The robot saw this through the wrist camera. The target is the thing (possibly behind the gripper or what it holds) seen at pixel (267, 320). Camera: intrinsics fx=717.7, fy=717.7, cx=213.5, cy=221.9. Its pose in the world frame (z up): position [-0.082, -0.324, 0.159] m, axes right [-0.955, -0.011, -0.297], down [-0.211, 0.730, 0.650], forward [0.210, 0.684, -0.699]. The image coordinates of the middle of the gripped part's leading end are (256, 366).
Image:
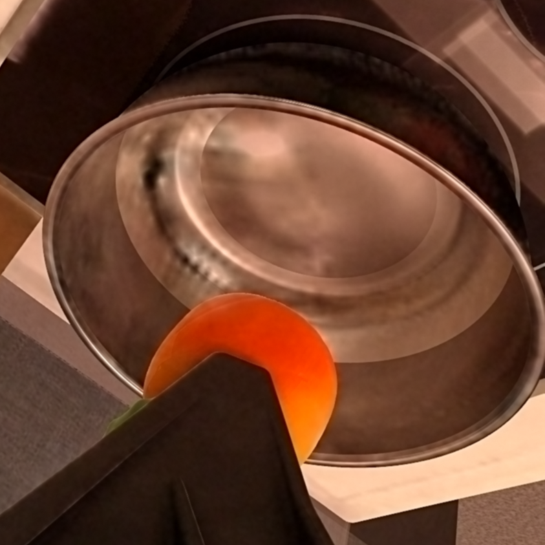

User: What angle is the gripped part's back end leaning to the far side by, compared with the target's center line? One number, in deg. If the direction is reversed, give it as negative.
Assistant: -19
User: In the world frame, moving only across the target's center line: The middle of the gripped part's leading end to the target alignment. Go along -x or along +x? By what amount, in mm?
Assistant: +x, 0.8 mm
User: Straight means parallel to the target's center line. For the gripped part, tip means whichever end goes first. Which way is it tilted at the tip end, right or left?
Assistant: right
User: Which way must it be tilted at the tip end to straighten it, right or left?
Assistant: left
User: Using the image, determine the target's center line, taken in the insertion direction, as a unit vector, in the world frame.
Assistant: [0.00, 0.00, -1.00]
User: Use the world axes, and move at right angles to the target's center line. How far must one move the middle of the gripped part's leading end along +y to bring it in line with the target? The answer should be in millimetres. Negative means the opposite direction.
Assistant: -0.7
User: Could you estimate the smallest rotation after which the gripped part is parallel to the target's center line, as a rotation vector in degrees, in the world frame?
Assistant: [-20, -7, 0]
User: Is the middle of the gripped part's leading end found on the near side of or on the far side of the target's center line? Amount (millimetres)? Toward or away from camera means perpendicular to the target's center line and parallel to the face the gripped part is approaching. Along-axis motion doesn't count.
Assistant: Far side, 0.5 mm
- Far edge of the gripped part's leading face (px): (231, 426)
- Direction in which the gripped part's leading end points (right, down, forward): [0.39, -0.33, 0.86]
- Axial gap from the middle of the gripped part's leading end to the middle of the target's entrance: 12.7 mm
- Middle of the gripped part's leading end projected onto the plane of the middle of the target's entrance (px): (270, 323)
